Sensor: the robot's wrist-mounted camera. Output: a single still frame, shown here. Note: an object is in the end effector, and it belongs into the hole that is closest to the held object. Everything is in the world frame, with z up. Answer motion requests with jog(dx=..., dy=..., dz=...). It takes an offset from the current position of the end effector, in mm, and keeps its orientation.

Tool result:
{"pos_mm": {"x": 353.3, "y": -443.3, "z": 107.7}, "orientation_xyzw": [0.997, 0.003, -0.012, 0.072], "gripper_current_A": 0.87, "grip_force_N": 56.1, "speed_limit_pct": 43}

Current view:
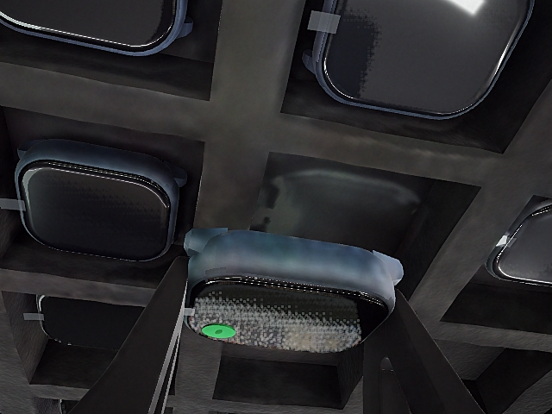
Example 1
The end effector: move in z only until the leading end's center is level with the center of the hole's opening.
jog(dx=0.0, dy=0.0, dz=-20.1)
